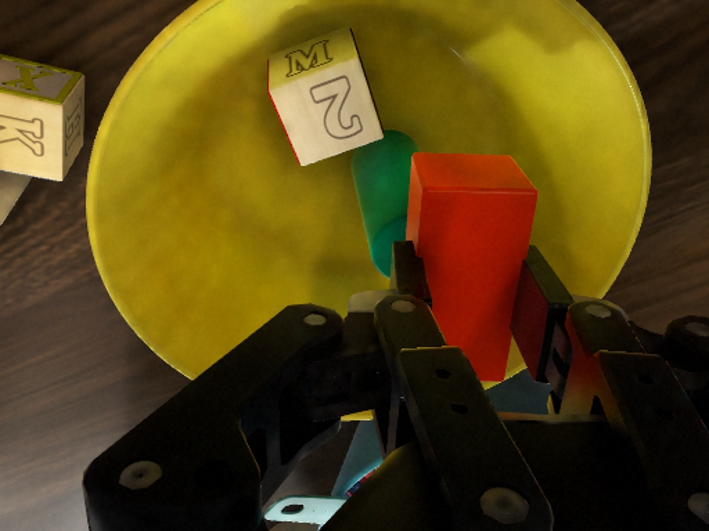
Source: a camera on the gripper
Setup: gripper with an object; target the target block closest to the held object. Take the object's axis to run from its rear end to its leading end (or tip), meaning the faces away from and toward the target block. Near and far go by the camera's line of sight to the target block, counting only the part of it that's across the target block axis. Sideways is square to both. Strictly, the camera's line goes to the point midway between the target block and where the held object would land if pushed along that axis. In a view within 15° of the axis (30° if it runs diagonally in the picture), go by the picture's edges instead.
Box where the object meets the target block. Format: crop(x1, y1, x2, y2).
crop(270, 170, 560, 460)
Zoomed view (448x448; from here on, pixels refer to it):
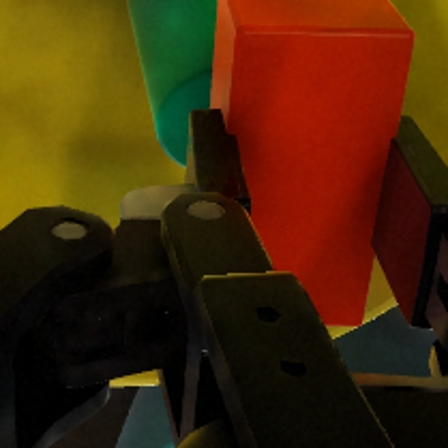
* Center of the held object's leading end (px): x=279, y=116
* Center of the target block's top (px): x=223, y=123
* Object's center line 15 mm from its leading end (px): x=291, y=151
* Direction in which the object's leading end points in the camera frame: [0.00, -0.47, 0.89]
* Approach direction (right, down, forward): [-0.11, -0.61, 0.79]
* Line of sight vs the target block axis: 38°
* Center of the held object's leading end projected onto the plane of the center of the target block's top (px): x=270, y=93

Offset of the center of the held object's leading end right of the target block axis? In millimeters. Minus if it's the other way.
11.4

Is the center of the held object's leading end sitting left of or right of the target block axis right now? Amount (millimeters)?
11.4 mm right

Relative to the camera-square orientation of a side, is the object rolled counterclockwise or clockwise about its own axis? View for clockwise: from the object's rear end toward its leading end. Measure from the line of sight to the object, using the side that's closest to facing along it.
Clockwise

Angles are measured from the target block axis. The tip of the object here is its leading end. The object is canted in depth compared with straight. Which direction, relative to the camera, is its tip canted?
Away from the camera

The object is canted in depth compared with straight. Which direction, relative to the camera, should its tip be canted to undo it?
Toward the camera

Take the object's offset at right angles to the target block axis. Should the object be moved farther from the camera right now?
Yes

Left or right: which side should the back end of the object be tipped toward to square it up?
Right

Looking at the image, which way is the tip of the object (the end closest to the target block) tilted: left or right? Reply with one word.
right
